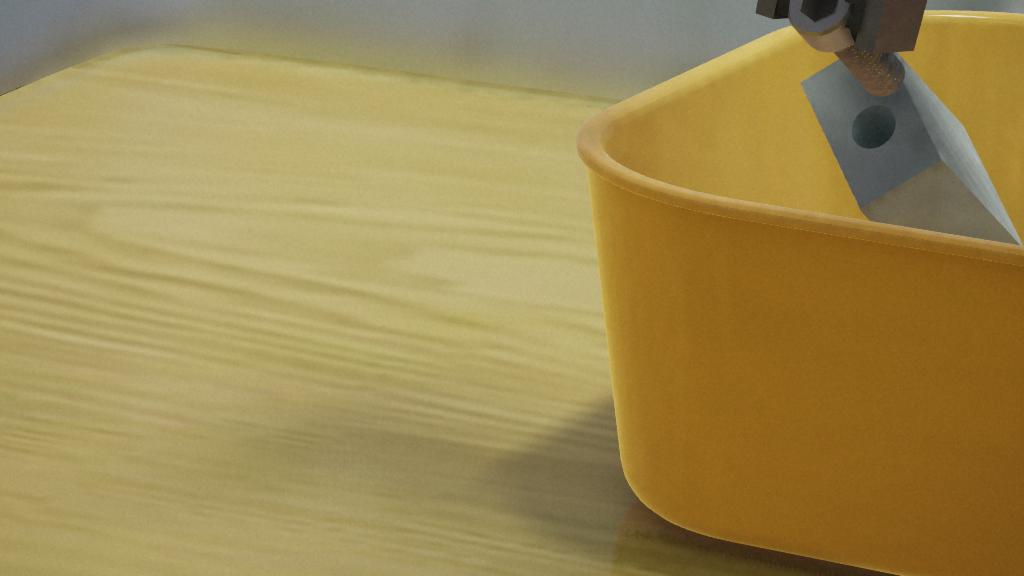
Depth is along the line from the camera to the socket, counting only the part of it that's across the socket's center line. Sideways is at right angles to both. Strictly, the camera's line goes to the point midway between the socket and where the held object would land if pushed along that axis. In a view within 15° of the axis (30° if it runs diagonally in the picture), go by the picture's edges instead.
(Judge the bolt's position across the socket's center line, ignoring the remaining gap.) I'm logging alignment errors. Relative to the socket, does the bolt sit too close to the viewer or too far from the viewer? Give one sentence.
It sits too close to the viewer.

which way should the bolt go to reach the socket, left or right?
left
